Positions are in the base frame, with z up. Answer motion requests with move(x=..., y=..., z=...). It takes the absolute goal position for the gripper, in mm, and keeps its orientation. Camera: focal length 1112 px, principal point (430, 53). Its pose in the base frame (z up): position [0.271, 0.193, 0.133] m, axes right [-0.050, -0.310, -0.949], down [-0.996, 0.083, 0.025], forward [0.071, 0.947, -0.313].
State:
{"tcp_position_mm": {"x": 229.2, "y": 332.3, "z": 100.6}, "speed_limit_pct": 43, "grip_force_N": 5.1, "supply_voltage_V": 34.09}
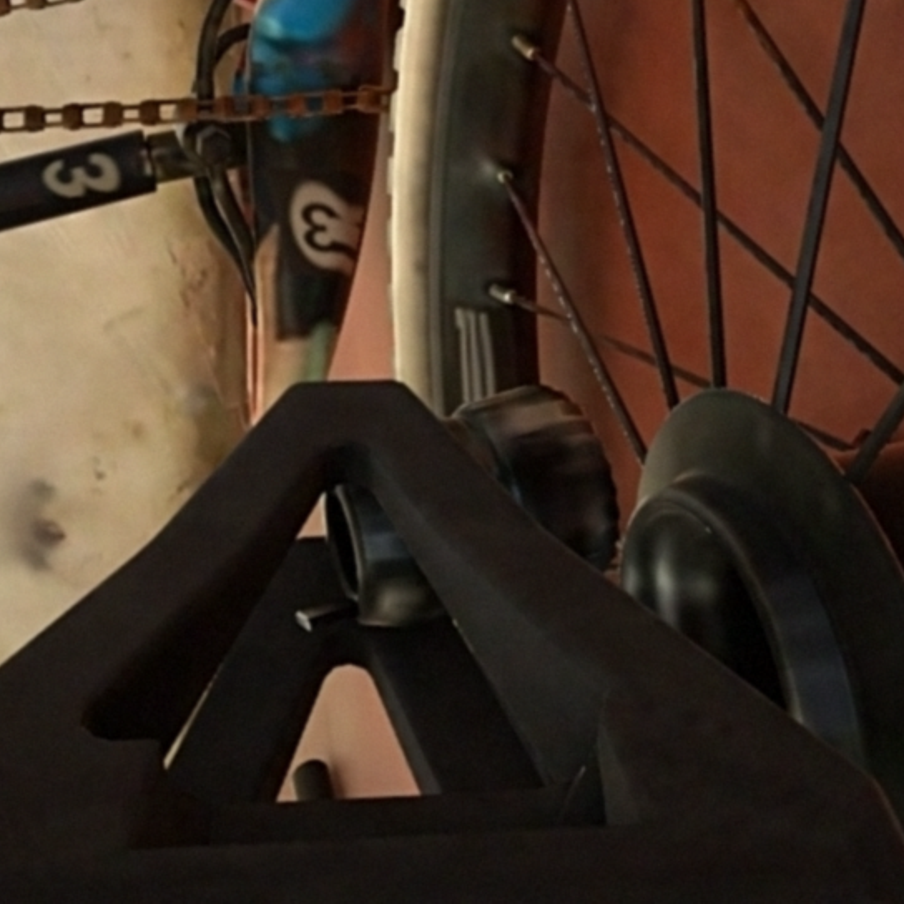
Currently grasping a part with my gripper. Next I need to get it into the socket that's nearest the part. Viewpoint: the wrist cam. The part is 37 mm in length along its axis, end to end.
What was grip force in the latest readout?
5.1 N
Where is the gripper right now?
{"x": 229.2, "y": 332.3, "z": 100.6}
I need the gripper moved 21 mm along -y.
move(x=229.2, y=311.3, z=100.6)
